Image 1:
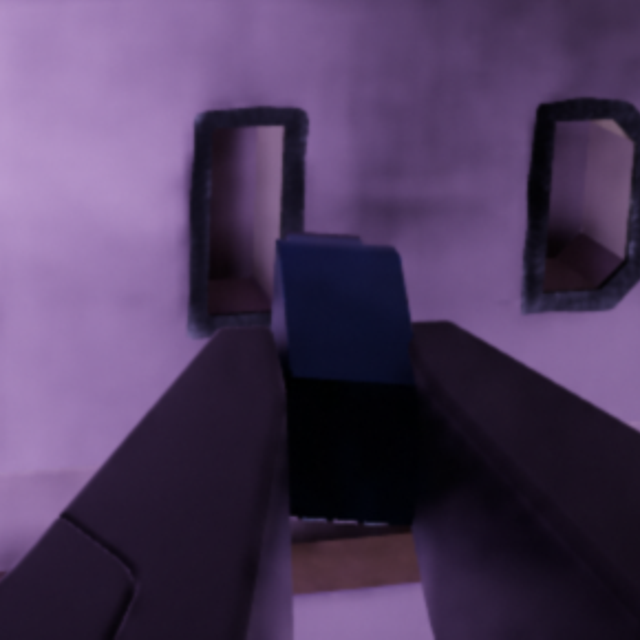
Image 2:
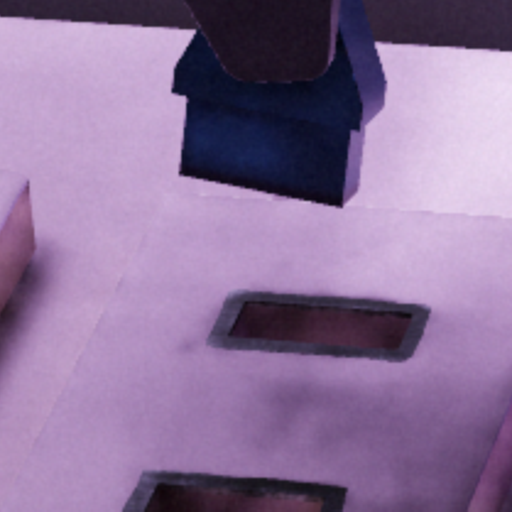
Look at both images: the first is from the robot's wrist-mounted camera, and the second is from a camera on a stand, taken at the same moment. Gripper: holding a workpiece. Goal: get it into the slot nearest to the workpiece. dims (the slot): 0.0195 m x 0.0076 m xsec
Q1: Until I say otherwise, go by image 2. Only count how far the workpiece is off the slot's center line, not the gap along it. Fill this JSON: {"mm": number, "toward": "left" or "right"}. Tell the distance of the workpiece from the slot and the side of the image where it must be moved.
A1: {"mm": 4, "toward": "right"}

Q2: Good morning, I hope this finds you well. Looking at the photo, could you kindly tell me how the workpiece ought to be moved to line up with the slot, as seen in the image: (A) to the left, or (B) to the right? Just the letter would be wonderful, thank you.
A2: B

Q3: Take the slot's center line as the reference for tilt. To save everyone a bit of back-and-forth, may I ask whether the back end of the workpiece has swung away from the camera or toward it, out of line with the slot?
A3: Away

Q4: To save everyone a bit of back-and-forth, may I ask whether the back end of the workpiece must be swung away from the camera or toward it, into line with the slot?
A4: Toward

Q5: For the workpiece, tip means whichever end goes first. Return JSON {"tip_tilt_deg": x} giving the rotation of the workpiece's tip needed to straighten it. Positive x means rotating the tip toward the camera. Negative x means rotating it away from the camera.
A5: {"tip_tilt_deg": -11}

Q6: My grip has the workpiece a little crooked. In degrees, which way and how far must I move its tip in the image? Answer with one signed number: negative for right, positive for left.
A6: -11°

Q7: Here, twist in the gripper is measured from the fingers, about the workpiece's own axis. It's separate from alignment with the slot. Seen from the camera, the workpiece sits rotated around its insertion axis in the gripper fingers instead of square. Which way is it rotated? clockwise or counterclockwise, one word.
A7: clockwise

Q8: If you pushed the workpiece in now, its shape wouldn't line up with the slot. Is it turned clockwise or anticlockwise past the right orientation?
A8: It's turned clockwise past it.

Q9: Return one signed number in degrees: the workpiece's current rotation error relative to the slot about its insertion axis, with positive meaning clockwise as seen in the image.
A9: 2
